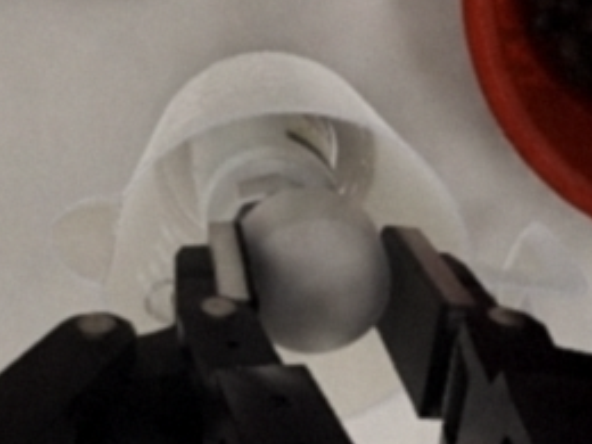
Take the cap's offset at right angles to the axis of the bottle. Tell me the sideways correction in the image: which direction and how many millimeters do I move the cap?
Left, 6 mm
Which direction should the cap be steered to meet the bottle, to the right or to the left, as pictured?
It should be steered to the left.
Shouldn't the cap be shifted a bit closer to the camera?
No
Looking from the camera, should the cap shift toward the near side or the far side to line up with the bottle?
Far side
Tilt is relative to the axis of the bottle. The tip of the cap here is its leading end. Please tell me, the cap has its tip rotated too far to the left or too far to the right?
Too far to the left.
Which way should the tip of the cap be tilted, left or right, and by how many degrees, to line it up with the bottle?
Right, 4 degrees
